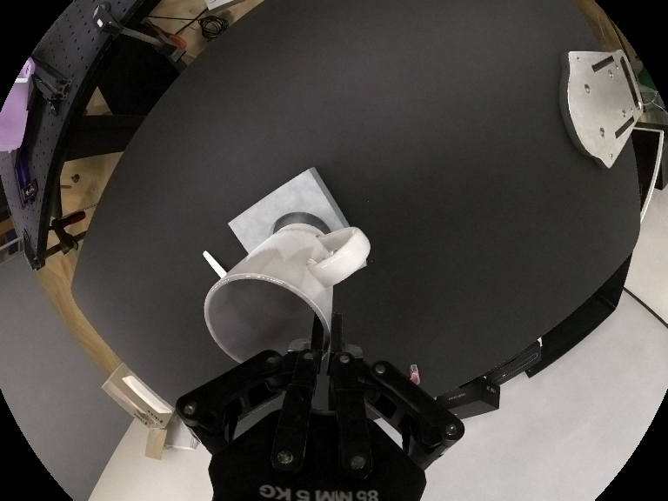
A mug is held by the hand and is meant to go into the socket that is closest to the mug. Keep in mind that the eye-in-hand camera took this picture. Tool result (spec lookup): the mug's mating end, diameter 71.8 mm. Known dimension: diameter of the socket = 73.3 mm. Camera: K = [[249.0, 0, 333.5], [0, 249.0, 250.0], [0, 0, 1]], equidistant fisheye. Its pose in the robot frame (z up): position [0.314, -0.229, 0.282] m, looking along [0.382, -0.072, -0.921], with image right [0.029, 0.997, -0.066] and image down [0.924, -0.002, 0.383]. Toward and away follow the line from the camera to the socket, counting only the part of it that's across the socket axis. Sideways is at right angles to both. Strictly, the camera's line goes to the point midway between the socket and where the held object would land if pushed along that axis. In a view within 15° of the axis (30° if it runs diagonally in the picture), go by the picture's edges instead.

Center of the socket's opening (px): [300, 245]
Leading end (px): [301, 253]
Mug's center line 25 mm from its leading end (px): [296, 263]
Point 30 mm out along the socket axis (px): [294, 256]
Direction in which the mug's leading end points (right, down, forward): [0.08, -0.38, 0.92]
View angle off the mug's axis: 26°
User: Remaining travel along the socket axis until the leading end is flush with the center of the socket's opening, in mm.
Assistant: Unclear at this size: probably 0 to 8 mm. A closer look would help.
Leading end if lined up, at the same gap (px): [299, 246]
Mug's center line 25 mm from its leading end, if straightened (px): [296, 263]
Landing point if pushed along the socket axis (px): [301, 252]
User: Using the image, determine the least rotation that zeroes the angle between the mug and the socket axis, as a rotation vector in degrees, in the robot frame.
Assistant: [-1, 0, 0]
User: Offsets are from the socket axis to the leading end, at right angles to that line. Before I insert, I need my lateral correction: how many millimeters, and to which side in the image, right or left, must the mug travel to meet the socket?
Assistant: 5 mm, left
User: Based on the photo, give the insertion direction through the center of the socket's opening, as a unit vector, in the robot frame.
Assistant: [0.00, 0.00, -1.00]
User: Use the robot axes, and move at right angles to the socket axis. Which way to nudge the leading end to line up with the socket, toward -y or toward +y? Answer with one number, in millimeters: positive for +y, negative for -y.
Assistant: -1
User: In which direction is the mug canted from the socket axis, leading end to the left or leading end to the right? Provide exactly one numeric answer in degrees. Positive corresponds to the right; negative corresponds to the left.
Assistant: 1
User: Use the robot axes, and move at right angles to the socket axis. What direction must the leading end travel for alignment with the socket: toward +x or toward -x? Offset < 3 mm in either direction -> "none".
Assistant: -x
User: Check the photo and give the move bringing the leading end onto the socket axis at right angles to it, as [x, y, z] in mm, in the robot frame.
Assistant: [-8.5, -0.8, 0.0]
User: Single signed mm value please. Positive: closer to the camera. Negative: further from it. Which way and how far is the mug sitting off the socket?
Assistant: -7
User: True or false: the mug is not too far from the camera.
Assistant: False
